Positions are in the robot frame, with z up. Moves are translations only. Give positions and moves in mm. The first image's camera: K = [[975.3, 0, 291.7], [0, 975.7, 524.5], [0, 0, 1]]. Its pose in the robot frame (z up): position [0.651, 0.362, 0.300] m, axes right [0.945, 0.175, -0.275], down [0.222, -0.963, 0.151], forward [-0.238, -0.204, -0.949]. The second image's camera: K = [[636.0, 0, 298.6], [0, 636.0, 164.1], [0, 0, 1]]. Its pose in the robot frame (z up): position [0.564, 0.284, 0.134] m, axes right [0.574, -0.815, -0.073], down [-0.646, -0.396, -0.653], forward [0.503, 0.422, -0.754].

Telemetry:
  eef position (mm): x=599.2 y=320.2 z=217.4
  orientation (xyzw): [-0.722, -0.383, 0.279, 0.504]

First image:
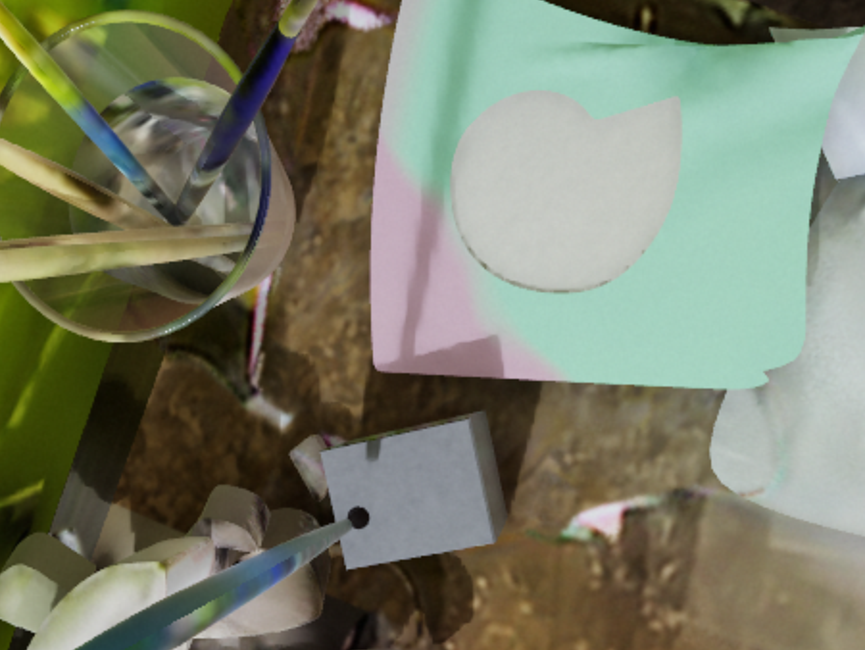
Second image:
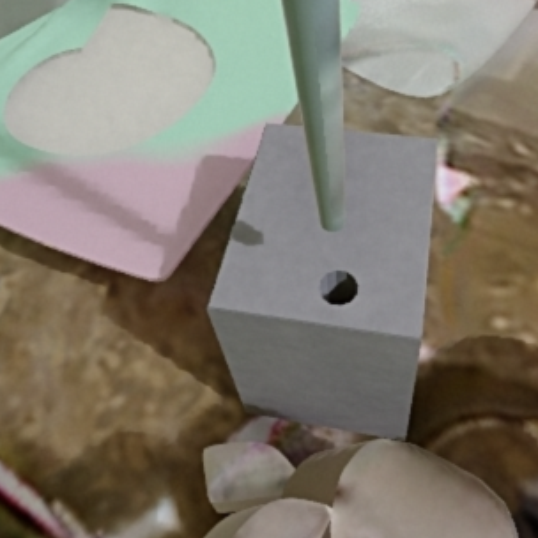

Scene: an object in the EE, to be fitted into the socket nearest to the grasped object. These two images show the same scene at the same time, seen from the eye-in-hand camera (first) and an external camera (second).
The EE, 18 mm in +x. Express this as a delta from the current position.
x=18.0 y=0.0 z=0.0

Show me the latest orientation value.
[-0.722, -0.383, 0.279, 0.504]

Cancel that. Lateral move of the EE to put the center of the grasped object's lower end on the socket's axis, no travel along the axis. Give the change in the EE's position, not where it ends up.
x=-0.3 y=-0.6 z=0.0
